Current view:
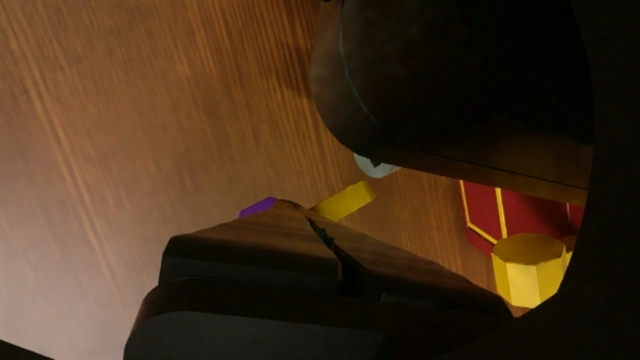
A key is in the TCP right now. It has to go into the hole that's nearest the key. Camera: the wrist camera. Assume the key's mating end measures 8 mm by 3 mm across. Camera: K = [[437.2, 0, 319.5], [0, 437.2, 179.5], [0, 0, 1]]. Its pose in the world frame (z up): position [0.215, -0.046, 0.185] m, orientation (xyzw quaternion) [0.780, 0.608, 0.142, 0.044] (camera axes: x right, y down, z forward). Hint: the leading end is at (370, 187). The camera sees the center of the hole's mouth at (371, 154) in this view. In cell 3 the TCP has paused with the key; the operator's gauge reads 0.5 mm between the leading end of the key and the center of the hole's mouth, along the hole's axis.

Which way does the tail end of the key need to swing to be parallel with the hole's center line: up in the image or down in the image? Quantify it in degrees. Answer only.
up, 1 deg
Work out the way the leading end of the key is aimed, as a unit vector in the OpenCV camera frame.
[0.80, -0.41, 0.44]
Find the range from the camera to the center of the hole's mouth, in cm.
14.9 cm
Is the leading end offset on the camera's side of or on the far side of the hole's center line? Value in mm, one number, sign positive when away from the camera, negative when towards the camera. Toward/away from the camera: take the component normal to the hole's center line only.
7.5
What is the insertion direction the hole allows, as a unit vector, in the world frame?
[0.00, 0.85, -0.53]
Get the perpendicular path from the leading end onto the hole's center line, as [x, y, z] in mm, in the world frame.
[-12.2, 1.6, 2.6]
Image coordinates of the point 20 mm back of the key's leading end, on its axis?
(325, 213)
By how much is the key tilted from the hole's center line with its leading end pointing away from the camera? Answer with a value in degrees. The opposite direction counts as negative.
-11
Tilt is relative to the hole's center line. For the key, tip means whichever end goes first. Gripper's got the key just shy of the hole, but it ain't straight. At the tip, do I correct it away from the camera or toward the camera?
Away
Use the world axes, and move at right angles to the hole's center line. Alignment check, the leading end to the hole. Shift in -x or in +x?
-x
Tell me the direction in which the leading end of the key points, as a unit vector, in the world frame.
[-0.09, 0.92, -0.38]
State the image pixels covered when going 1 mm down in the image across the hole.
3.0
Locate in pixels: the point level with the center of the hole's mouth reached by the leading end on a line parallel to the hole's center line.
(371, 187)
